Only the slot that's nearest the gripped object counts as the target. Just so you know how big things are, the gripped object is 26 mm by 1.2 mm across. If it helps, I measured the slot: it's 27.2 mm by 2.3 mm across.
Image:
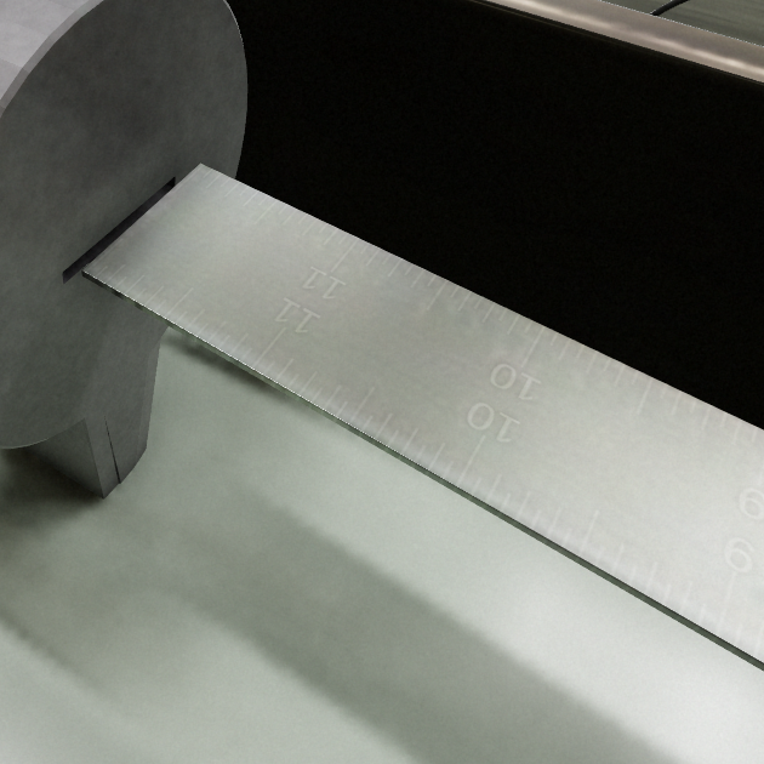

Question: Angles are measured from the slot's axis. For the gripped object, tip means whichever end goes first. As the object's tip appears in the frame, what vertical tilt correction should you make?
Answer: Tip tilted down
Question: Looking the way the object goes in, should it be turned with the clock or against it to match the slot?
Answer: With it
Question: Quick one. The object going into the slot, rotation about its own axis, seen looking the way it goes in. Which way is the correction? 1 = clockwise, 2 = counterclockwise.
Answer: 1
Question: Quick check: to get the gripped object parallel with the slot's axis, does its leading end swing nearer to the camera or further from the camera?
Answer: Nearer
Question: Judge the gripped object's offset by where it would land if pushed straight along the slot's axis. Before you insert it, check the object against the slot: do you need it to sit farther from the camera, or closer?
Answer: Farther
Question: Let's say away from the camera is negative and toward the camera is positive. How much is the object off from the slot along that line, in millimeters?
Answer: +6 mm
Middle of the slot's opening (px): [123, 226]
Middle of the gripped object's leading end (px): [144, 215]
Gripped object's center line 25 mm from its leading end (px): [300, 297]
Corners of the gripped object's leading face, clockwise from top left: [80, 270], [200, 162], [200, 168], [81, 276]
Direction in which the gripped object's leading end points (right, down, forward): [-0.82, -0.44, 0.38]
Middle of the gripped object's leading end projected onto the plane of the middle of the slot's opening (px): [112, 201]
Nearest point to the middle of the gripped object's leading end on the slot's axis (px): [153, 241]
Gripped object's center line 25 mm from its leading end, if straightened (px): [305, 290]
